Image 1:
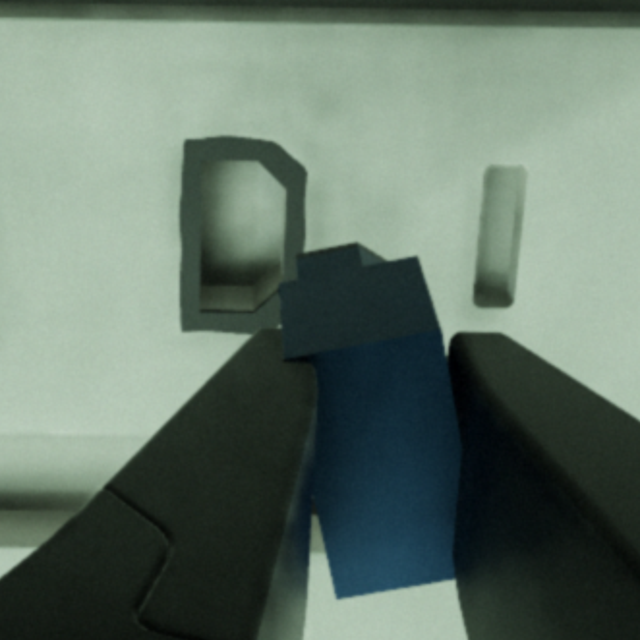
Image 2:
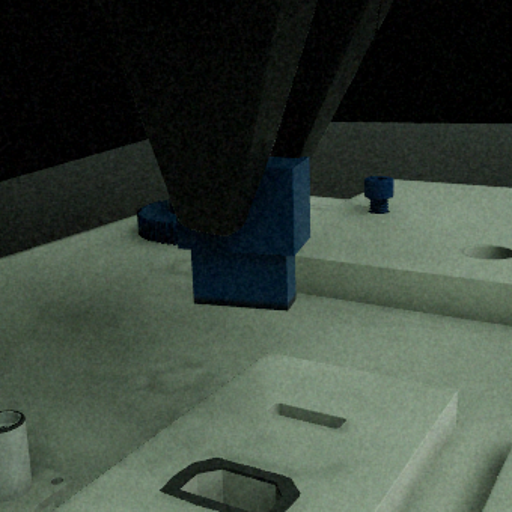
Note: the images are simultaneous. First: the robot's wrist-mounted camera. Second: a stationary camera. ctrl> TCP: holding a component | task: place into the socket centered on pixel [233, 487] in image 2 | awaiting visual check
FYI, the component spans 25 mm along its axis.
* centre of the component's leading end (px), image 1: (361, 332)
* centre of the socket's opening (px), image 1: (242, 238)
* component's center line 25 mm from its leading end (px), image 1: (386, 467)
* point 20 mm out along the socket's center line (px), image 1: (245, 305)
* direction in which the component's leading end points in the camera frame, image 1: [0.03, -0.39, 0.92]
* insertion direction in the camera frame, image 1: [0.01, -0.38, 0.93]
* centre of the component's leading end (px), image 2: (247, 298)
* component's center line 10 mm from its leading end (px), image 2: (245, 245)
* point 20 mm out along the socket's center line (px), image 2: (229, 383)
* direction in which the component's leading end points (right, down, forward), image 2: [0.02, 0.97, 0.24]
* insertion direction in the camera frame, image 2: [0.02, 0.98, 0.22]
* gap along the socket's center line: 3.2 cm
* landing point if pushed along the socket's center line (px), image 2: (253, 456)
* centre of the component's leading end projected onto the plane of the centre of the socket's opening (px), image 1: (334, 221)

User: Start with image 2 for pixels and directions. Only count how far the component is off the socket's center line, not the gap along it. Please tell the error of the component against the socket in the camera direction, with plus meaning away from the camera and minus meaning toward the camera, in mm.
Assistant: +10 mm

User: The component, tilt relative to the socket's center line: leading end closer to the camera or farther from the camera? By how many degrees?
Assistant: farther, 1°

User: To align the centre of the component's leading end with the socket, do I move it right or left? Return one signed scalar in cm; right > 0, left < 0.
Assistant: -0.4
